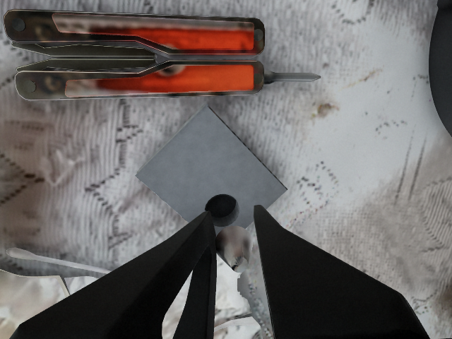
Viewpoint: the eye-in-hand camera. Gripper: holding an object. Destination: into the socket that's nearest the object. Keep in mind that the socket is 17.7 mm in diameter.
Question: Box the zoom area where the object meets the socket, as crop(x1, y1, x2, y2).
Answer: crop(160, 160, 310, 310)
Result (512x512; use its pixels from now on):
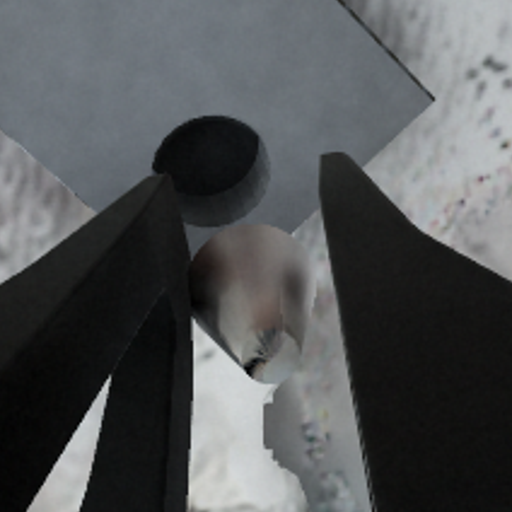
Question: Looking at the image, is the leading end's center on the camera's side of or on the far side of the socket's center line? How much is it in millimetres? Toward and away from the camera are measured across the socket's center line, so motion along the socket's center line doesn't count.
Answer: far side, 3.5 mm
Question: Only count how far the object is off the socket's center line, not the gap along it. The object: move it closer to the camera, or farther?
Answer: Closer
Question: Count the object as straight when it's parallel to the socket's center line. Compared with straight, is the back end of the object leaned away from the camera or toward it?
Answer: Toward the camera
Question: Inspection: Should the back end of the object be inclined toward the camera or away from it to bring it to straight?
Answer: The back end should be inclined 6° away from the camera.
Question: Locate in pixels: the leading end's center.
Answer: (250, 286)
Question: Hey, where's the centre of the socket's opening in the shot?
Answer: (211, 172)
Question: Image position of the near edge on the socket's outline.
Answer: (195, 117)
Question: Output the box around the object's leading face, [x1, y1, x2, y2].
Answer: [185, 223, 315, 348]
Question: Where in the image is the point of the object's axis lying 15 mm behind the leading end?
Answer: (268, 343)
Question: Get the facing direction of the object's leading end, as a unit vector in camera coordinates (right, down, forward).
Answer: [-0.10, -0.15, 0.98]
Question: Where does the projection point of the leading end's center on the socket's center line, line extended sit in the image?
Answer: (238, 263)
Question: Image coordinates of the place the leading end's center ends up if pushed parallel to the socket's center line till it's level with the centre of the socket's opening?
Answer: (222, 191)
